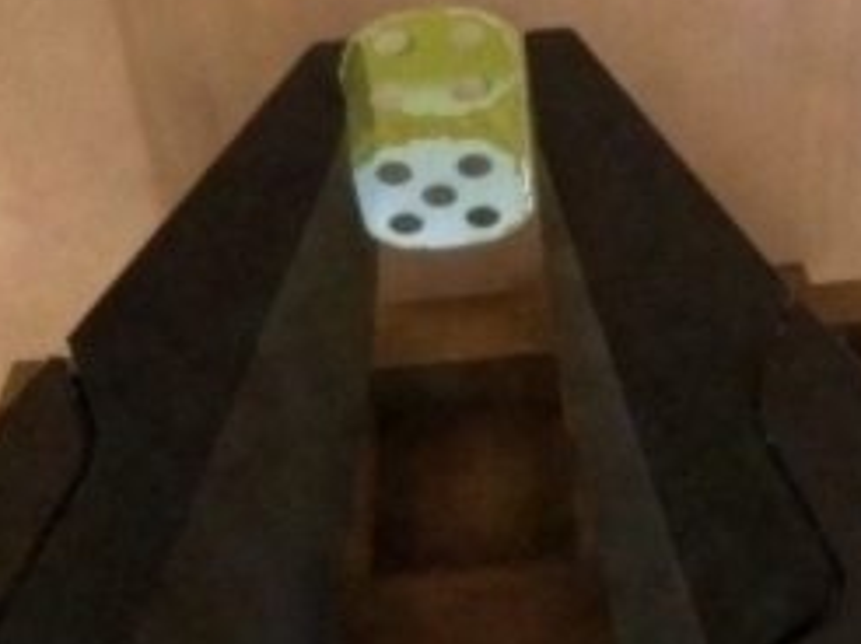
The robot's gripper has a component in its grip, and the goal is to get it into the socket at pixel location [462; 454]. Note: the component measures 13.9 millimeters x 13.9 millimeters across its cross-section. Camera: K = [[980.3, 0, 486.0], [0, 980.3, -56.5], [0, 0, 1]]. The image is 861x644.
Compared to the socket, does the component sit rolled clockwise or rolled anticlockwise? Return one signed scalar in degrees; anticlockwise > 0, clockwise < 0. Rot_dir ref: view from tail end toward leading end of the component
-1

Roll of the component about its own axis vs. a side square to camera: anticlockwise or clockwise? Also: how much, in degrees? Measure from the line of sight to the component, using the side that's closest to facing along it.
clockwise, 8°

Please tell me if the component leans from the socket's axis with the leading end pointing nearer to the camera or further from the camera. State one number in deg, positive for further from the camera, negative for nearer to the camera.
4

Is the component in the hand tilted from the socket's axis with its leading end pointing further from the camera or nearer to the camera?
further

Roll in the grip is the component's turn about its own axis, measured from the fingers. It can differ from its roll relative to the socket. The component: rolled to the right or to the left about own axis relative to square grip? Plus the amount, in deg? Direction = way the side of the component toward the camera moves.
0°

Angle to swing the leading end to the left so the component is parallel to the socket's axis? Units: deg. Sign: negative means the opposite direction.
1

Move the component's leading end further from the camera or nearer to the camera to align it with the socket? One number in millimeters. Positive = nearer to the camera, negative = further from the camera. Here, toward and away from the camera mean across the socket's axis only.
12.3

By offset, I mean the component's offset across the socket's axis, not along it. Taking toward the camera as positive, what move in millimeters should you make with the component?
12.3 mm

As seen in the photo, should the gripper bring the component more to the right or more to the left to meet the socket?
It should bring it more to the left.

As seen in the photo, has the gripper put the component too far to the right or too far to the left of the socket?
It has put it too far to the right.

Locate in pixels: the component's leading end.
[450, 181]

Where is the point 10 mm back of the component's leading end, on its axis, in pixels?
[434, 99]

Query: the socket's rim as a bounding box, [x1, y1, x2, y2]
[349, 350, 580, 579]

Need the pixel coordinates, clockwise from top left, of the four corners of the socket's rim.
[364, 369], [557, 350], [580, 558], [349, 579]

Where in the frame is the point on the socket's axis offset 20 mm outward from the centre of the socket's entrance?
[431, 304]

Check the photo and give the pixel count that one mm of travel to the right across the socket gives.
11.9

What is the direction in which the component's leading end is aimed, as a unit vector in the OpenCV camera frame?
[0.10, 0.79, 0.60]

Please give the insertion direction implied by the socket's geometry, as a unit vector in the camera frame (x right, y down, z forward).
[0.10, 0.84, 0.54]

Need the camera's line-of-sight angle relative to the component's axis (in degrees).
40°

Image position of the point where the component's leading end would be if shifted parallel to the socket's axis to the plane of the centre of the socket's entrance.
[474, 324]

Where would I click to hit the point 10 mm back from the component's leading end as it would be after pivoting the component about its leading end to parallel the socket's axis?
[435, 92]

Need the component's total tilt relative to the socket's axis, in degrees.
5°
